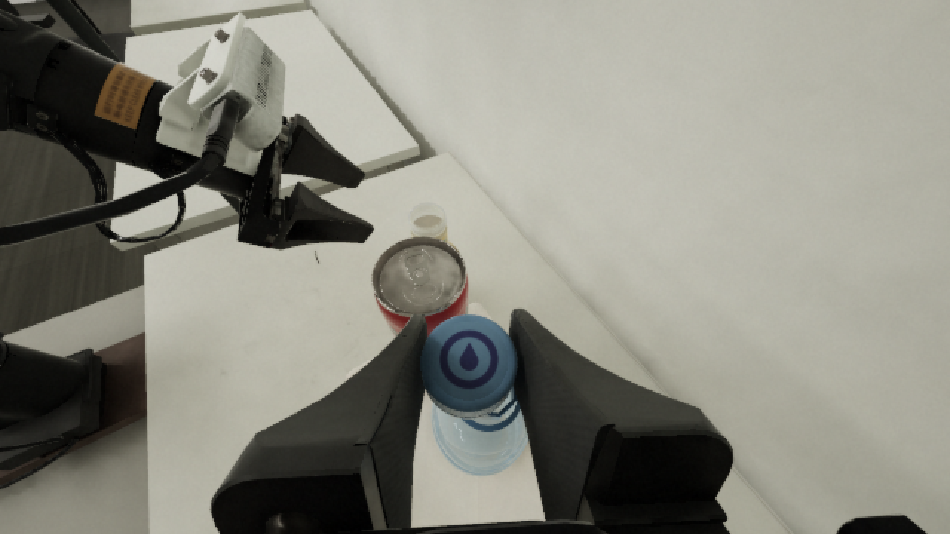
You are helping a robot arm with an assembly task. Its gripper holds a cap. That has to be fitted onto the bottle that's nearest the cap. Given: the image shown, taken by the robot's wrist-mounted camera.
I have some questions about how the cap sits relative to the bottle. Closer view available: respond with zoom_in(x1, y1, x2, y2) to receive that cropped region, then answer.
zoom_in(390, 250, 570, 430)
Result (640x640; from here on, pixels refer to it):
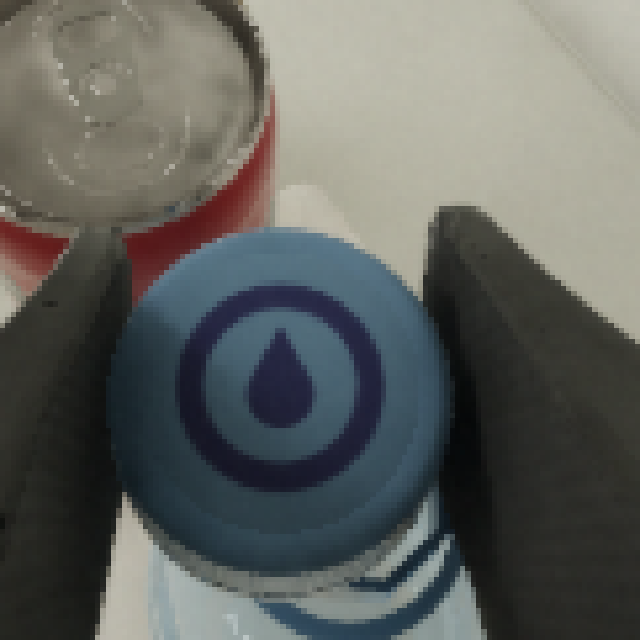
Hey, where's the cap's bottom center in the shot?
(278, 423)
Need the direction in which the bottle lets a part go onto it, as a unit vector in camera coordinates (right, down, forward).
[-0.03, 0.56, 0.83]
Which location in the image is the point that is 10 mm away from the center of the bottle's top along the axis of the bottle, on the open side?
(357, 461)
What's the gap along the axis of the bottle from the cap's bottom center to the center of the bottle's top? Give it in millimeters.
Hard to tell when looking along the axis: probably 28 to 43 mm. A look from the side would help.
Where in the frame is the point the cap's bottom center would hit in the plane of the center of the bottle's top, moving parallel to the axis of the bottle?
(276, 494)
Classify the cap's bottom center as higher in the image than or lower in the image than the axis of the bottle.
Lower
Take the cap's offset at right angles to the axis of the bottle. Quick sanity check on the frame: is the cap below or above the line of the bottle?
Below
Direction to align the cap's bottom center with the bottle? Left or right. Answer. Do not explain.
Right
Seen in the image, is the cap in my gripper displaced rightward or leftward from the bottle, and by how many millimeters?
Leftward, 9.1 mm
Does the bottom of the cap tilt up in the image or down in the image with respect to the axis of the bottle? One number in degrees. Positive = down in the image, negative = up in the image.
-1
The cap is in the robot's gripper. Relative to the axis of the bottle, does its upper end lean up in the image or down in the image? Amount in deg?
Down, 1°
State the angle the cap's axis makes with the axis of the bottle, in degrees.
1°
